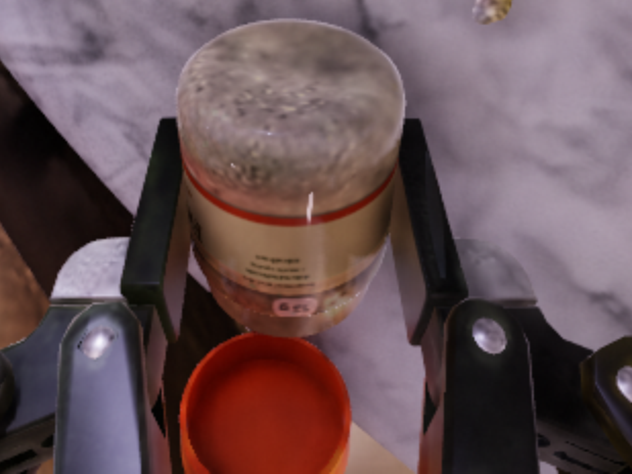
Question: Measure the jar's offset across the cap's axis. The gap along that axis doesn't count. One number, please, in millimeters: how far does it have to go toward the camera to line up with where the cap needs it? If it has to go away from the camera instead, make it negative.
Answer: +1 mm
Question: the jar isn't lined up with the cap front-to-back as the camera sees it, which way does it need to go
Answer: forward, toward the camera
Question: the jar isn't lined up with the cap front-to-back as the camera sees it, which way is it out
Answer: back, away from the camera
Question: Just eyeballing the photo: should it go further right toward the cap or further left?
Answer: It should go further left.
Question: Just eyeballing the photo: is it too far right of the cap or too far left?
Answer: It's too far right.
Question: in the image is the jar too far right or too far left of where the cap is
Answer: too far right
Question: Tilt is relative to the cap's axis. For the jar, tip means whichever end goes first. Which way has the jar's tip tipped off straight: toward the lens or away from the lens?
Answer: Away from the lens, by 12°.
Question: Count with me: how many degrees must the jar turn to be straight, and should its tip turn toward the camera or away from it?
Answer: 12 degrees, toward the camera.
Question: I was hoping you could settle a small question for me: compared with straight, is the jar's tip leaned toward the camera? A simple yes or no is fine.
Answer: No
